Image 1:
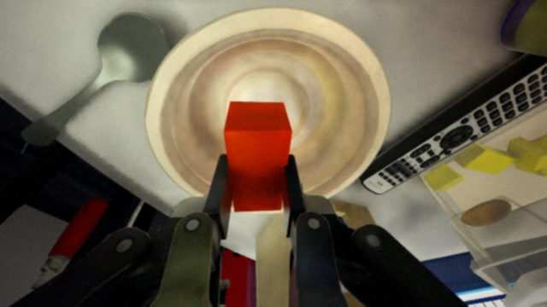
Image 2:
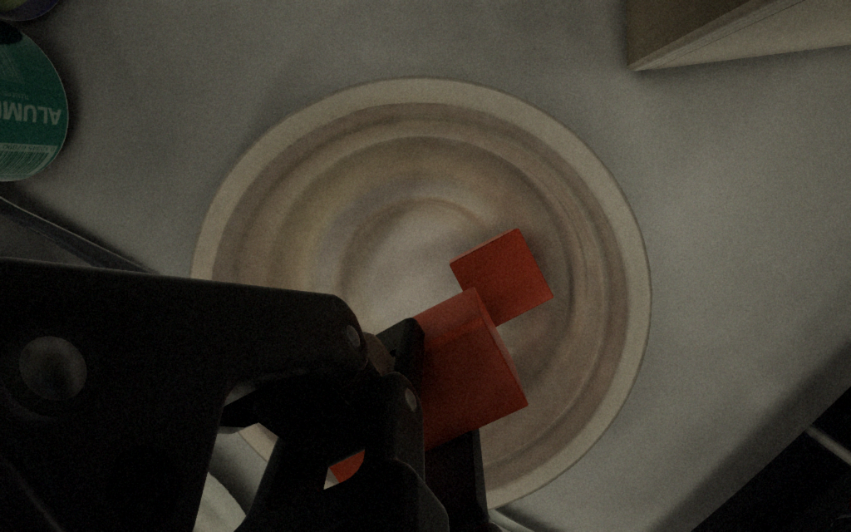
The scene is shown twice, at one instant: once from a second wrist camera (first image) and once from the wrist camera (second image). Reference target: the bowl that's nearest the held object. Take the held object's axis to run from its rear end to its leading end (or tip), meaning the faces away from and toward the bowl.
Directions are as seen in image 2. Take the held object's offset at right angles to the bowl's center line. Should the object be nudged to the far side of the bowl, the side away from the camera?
No
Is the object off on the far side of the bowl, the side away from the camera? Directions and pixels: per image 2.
Yes
